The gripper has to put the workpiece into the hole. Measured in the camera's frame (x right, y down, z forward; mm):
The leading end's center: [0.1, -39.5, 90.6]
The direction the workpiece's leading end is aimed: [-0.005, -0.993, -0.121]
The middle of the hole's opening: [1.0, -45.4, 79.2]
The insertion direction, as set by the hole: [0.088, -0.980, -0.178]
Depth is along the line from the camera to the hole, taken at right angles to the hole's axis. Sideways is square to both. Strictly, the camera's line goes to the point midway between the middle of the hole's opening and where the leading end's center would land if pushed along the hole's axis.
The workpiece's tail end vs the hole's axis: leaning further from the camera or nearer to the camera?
Nearer
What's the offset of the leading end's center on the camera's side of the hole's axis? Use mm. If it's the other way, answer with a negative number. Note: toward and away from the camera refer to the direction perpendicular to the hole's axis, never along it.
-10
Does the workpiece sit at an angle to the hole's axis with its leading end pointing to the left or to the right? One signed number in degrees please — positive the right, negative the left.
-5
